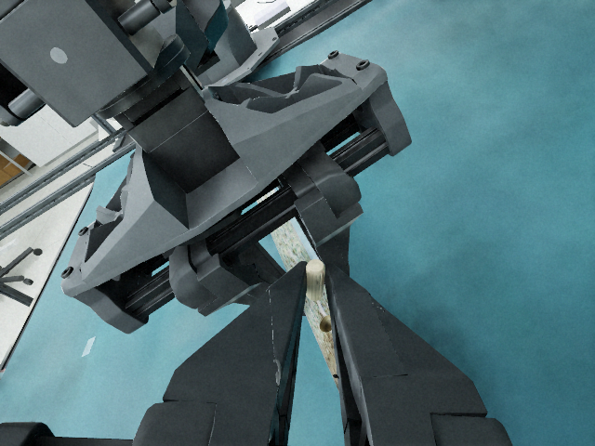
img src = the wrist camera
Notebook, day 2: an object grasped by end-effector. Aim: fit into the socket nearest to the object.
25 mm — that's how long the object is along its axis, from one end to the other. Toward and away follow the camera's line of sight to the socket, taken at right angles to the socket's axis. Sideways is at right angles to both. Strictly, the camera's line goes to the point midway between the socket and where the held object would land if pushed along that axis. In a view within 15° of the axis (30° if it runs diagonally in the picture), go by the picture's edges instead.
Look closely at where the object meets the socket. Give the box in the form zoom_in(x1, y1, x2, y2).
zoom_in(250, 240, 360, 350)
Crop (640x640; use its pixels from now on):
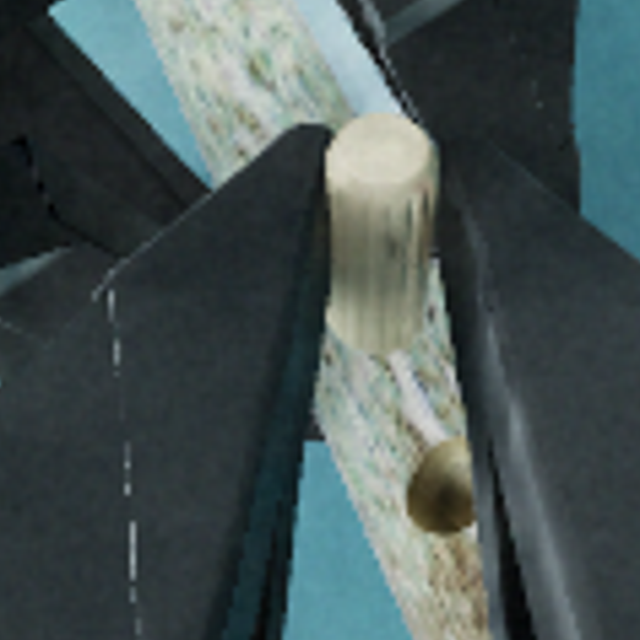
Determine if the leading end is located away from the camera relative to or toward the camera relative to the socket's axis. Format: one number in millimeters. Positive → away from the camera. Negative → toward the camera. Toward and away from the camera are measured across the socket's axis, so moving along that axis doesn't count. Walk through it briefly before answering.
Leading end at x=375, y=321, socket at x=449, y=485
Gap along the axis ≈ 13.8 mm
Pushed straight in, it lands at x=447, y=401
Its miss has a component of 62.3 px away from the camera
Scale that way ≈ 10.2 px/mm
Offset = 62.3 / 10.2 = 6.1 mm
Final answer: +6.1
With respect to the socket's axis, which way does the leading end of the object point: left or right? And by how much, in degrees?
left, 20 degrees
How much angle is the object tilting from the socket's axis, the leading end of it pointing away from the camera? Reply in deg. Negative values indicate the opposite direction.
+18
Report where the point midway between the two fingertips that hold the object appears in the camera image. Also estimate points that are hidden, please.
x=388, y=157
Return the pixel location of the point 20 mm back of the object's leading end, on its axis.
x=381, y=182
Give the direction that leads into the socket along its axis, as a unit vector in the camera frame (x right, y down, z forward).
[0.46, 0.62, 0.64]
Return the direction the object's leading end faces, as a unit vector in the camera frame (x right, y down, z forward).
[0.02, 0.66, 0.75]
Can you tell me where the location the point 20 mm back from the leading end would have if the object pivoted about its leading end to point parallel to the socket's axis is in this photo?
x=257, y=189
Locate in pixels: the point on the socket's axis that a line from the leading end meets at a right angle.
x=376, y=408
